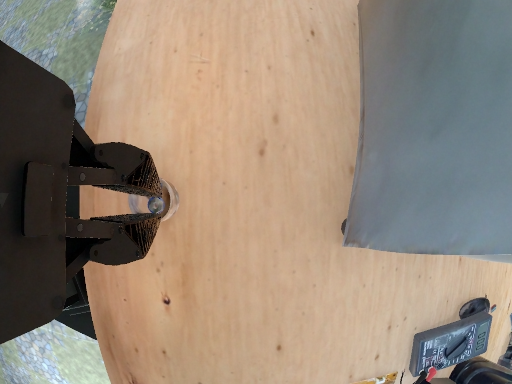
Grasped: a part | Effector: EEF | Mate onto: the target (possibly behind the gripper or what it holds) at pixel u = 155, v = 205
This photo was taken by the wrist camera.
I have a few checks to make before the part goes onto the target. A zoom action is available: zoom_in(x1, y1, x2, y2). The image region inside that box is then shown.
zoom_in(110, 160, 210, 260)
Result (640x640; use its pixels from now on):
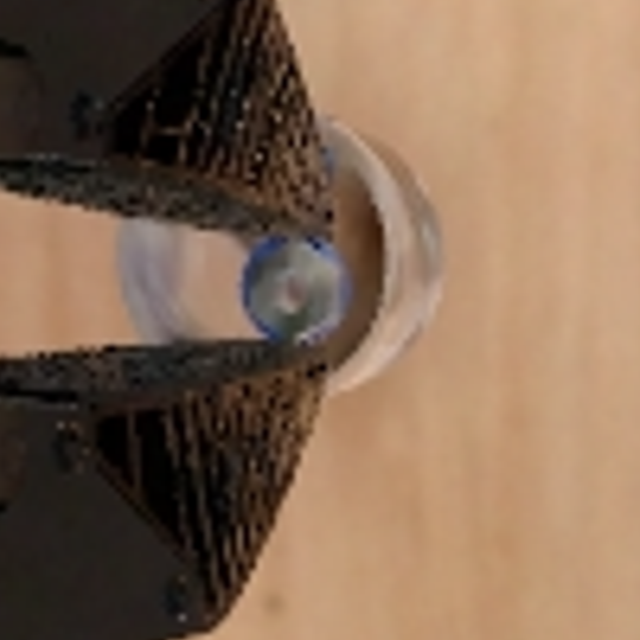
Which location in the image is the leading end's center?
(302, 291)
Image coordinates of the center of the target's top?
(289, 288)
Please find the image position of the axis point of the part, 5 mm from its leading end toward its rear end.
(289, 290)
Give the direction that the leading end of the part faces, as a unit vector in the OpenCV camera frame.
[-0.07, 0.06, 1.00]
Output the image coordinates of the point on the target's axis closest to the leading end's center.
(243, 286)
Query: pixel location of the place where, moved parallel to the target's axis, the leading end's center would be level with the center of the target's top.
(344, 292)
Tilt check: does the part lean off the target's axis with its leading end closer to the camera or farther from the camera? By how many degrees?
Can't tell exactly from this view: probably between 33.0° closer and 14.0° farther. A closer look or another angle would help.
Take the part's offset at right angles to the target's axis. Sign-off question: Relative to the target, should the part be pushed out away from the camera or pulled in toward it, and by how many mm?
Out away from the camera, 8.5 mm
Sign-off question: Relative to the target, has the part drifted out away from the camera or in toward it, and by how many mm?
In toward the camera, 8.5 mm
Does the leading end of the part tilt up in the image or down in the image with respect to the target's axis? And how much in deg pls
Hard to tell from this view: probably between 21.0° up and 22.0° down. A closer look or another angle would help.
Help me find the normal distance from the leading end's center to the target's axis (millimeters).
8.5 mm
